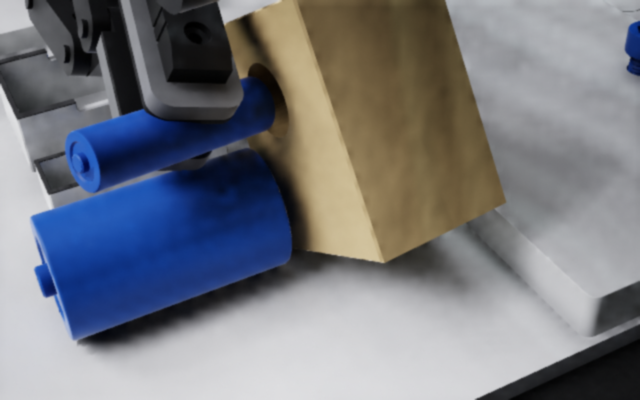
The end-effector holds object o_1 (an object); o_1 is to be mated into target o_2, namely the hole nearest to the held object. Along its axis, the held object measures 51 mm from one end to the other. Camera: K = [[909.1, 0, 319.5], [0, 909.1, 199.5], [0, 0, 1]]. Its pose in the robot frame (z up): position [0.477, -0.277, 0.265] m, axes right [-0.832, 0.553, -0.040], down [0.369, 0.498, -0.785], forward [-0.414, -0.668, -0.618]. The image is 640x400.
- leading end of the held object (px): (258,103)
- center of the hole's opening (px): (267,100)
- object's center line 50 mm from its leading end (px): (80,163)
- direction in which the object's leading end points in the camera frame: [0.72, -0.32, 0.62]
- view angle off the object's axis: 53°
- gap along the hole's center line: 3 mm
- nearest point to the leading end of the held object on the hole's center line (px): (258,104)
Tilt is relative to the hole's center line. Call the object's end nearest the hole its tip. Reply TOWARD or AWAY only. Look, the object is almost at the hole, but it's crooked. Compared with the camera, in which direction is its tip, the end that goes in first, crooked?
AWAY
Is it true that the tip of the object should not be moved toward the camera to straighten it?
No
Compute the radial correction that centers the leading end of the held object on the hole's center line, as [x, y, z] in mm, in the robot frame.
[0.0, -0.2, -0.4]
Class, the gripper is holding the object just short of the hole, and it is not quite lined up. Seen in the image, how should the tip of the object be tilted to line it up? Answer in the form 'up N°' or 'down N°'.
up 2°
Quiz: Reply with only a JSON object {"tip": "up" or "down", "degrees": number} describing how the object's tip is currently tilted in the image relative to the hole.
{"tip": "down", "degrees": 2}
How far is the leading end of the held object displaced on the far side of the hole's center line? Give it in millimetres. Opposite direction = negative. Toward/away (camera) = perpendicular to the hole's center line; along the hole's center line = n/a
0
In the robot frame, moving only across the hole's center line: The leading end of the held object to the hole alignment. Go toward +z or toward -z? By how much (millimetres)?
0 mm
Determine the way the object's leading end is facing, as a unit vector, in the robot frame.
[-0.97, -0.18, -0.16]
